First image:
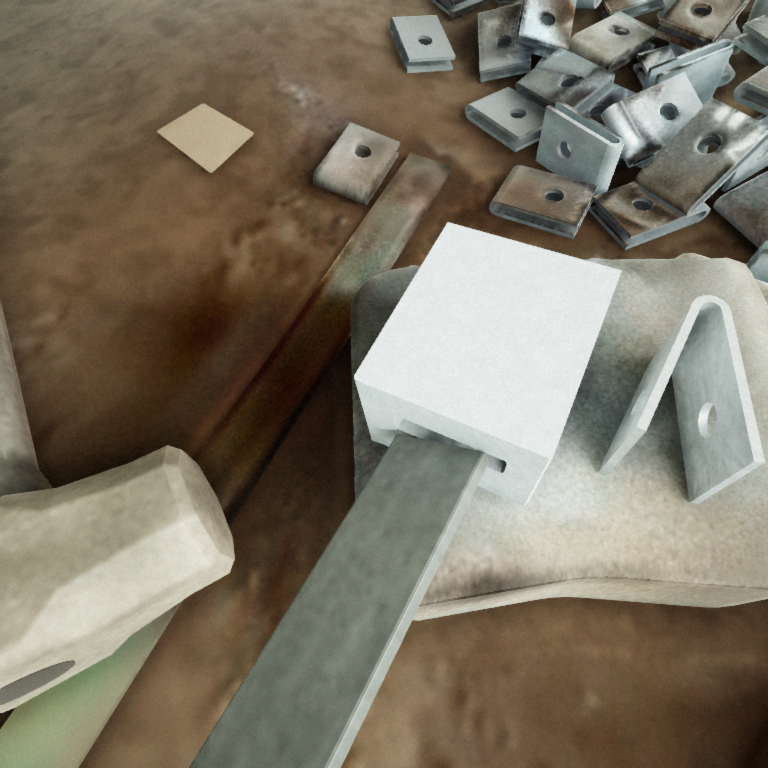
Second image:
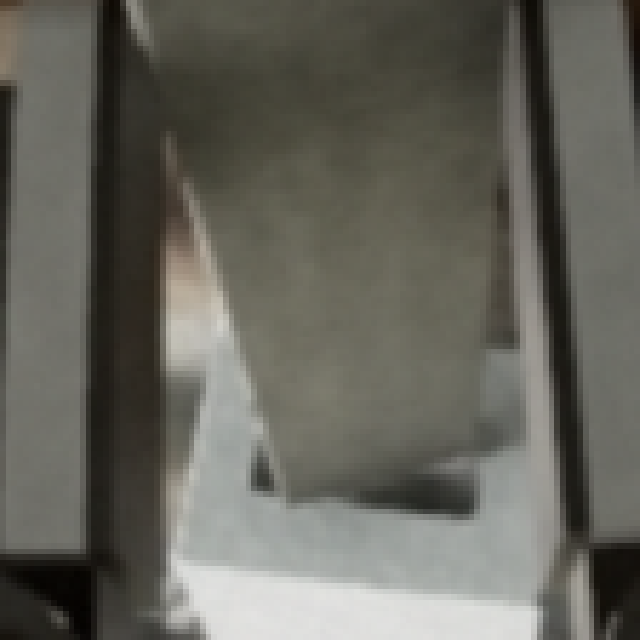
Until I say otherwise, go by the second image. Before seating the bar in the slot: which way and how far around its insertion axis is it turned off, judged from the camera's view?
counterclockwise 24°
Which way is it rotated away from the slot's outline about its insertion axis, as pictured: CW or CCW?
CCW
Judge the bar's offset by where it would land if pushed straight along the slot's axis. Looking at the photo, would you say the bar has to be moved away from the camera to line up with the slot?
No
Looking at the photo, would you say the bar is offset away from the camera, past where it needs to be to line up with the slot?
Yes
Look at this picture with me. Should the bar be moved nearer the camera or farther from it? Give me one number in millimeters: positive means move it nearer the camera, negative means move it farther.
+1 mm
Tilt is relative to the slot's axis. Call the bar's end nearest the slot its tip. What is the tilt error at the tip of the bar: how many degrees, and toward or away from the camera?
7° away from the camera
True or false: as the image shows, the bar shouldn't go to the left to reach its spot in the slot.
False
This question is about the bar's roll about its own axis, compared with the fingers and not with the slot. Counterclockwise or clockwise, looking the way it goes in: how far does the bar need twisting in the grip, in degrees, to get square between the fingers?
clockwise, 14 degrees
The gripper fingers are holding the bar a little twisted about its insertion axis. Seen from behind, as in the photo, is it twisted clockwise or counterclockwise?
Counterclockwise
